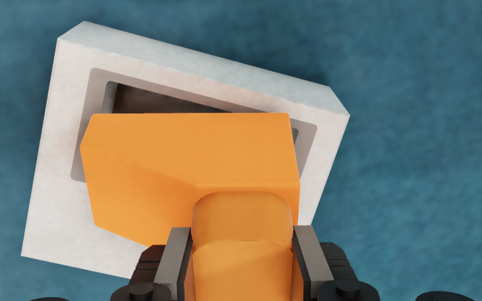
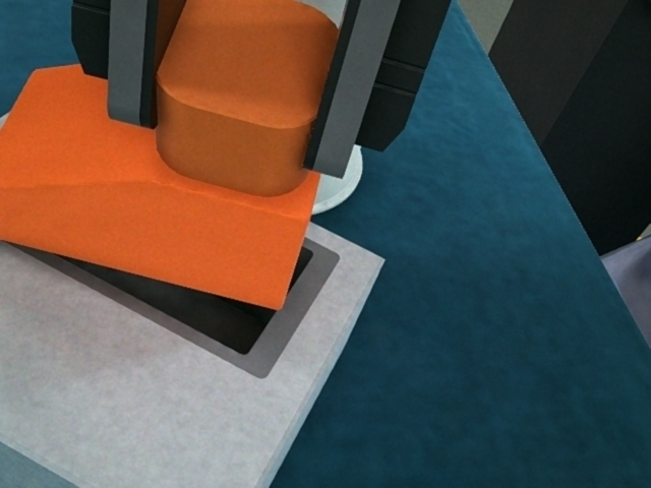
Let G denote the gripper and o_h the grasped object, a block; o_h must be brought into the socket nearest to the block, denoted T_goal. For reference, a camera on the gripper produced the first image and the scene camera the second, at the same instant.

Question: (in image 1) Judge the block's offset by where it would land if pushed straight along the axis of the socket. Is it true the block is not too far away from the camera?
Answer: Yes

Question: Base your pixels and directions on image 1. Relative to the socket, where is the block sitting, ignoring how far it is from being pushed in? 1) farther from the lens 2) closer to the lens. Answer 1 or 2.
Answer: 2

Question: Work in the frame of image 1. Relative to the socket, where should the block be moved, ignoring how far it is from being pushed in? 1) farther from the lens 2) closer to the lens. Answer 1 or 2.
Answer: 1

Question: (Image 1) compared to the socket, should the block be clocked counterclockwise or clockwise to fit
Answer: clockwise

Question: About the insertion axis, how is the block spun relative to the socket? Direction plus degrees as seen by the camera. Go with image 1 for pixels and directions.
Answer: CCW 15.9°

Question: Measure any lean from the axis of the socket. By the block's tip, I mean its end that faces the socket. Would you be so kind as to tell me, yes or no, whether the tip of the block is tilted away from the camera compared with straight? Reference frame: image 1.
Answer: No

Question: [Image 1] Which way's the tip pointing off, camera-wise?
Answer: Toward the camera.
